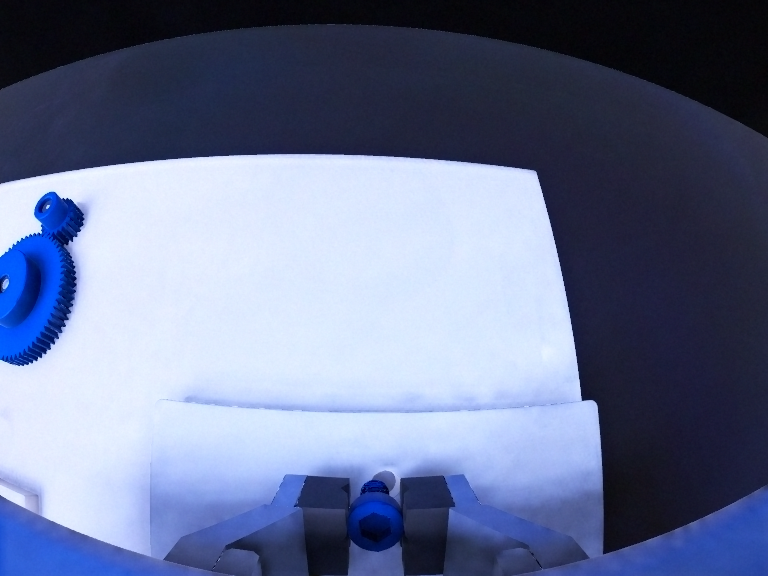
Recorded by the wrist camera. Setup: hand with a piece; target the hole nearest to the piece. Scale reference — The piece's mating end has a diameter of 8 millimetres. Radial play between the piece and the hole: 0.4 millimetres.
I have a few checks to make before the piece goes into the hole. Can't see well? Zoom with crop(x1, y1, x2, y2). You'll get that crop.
crop(310, 440, 420, 550)
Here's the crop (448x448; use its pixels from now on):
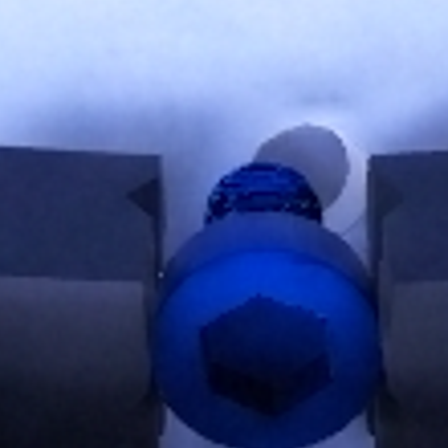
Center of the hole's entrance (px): (309,184)
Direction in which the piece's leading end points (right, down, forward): [-0.03, 0.24, 0.97]
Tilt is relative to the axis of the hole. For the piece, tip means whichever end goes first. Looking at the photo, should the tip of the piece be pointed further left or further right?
It should be pointed further left.
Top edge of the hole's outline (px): (309,125)
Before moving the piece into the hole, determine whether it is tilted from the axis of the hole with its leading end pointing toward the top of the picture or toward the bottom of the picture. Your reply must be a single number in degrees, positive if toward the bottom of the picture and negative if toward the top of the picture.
-9
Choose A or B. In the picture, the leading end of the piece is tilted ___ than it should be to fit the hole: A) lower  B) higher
B
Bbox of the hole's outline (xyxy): [247, 126, 370, 242]
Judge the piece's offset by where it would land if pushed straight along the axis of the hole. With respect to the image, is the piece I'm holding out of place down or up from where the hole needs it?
down
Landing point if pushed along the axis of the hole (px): (260,207)
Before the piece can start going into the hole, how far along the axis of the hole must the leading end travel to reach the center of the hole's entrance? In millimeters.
Can't tell exactly from nearly end-on: about 0 to 12 mm. A look from the side would help.
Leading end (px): (263,213)
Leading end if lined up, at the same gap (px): (313,189)
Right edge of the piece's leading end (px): (321,213)
